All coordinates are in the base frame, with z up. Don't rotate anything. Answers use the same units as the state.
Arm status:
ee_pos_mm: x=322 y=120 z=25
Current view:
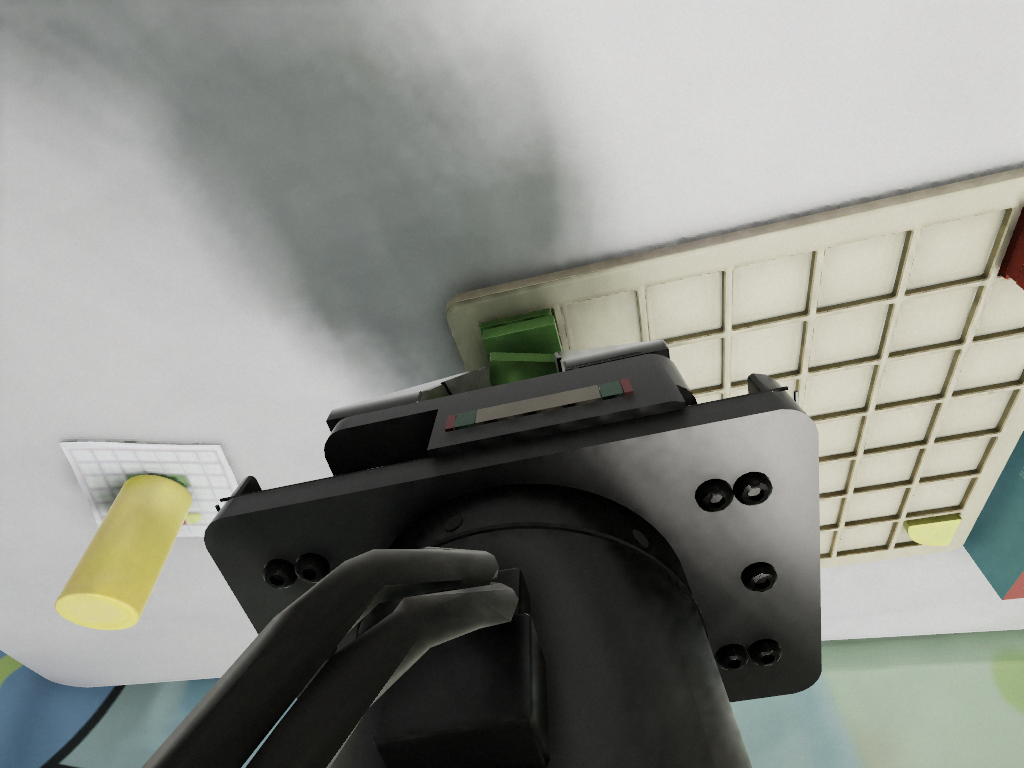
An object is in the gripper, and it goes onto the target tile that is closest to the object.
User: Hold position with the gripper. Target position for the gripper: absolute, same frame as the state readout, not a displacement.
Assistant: x=322 y=120 z=25
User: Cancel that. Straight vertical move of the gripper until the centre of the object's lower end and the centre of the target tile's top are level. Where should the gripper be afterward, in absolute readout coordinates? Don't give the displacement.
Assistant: x=322 y=120 z=15
